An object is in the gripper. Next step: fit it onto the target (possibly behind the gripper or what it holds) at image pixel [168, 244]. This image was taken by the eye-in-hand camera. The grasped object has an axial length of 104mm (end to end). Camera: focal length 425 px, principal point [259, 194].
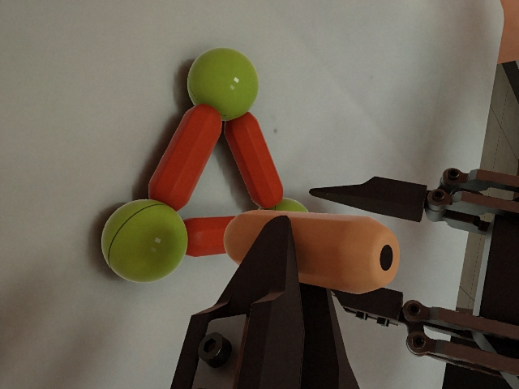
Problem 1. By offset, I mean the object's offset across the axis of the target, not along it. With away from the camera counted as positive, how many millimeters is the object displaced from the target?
-3.0 mm
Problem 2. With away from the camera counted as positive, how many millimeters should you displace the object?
3.0 mm
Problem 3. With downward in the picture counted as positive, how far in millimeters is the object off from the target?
-5.5 mm
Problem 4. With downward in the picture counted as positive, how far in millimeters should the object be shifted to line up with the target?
+5.5 mm
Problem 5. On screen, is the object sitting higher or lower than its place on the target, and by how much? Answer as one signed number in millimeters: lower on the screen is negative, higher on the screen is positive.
+5.5 mm
